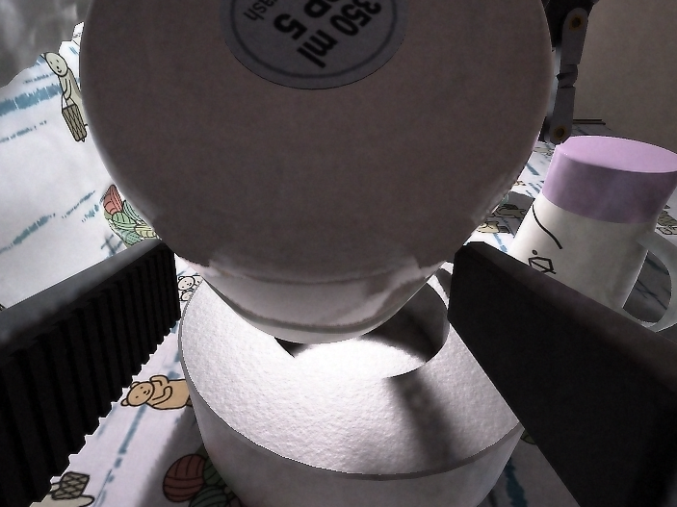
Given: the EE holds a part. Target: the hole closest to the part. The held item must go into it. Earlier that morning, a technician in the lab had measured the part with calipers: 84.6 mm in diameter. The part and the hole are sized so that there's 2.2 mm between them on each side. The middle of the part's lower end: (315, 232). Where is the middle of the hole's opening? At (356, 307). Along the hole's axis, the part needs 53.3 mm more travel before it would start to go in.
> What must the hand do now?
Swing the part's tail end 2 degrees left and 38 degrees farther from the camera, pivoting on its lower end. Move the part 19.1 mm right and 20.2 mm farther from the camera. Then push it straight in.

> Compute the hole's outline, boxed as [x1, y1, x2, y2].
[266, 257, 449, 378]

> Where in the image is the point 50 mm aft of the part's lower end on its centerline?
(315, 158)

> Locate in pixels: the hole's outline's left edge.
(267, 302)

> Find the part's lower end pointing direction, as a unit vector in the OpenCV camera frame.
[0.01, 0.28, 0.96]

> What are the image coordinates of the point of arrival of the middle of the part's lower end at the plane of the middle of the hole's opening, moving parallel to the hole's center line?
(315, 333)

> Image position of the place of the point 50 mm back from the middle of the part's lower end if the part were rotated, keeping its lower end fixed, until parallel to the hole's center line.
(316, 89)

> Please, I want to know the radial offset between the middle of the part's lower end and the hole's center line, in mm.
27.8 mm
